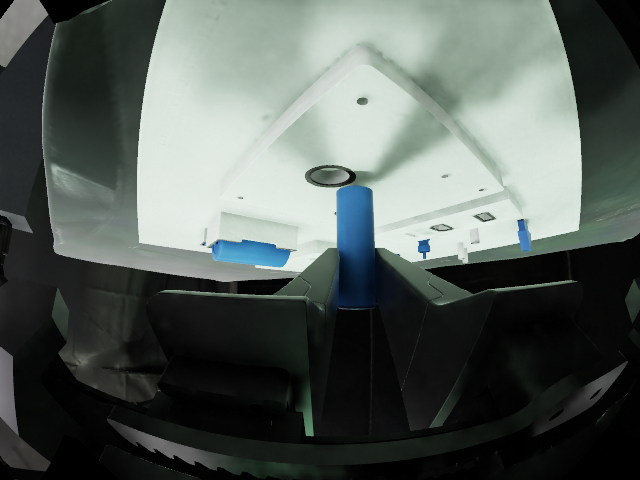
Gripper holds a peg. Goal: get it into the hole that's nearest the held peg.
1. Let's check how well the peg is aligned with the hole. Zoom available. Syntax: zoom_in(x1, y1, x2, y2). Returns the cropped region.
zoom_in(270, 100, 490, 320)
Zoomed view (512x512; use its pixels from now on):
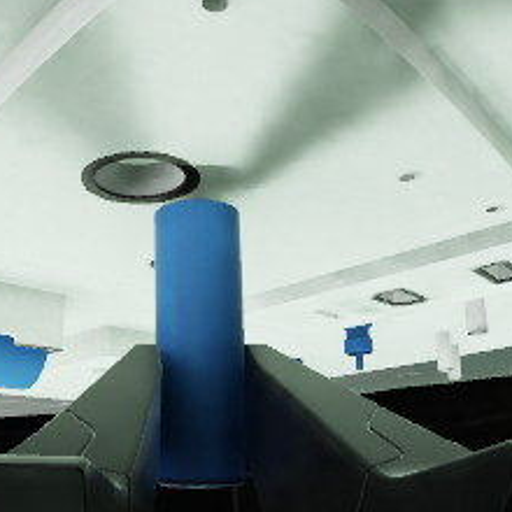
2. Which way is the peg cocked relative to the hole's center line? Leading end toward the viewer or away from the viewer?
toward
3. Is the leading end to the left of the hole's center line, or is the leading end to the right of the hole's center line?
right
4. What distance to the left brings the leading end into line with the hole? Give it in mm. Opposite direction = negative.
10.5
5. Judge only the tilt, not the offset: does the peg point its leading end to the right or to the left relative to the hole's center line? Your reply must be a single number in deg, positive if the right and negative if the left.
0
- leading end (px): (196, 212)
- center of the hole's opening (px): (139, 180)
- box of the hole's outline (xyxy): [93, 158, 185, 199]
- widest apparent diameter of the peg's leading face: 85 px
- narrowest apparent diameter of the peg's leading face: 27 px
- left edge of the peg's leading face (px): (153, 213)
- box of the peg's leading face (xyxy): [153, 197, 239, 225]
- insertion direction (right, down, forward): [0.00, -0.97, 0.23]
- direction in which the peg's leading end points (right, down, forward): [0.00, -0.99, 0.15]
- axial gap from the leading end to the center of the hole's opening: 6.1 mm
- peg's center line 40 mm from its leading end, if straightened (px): (202, 430)
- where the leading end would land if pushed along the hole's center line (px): (195, 183)
